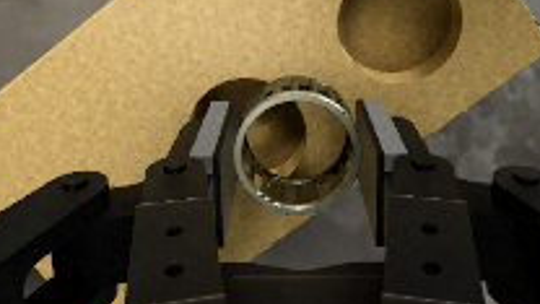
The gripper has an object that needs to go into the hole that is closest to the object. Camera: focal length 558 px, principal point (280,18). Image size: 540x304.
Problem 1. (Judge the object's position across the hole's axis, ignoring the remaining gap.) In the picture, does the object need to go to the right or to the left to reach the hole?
It needs to go to the left.
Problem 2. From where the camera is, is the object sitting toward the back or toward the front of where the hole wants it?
front
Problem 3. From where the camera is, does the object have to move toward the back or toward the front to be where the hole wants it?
back
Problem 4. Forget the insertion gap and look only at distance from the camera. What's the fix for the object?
Move it away from the camera.
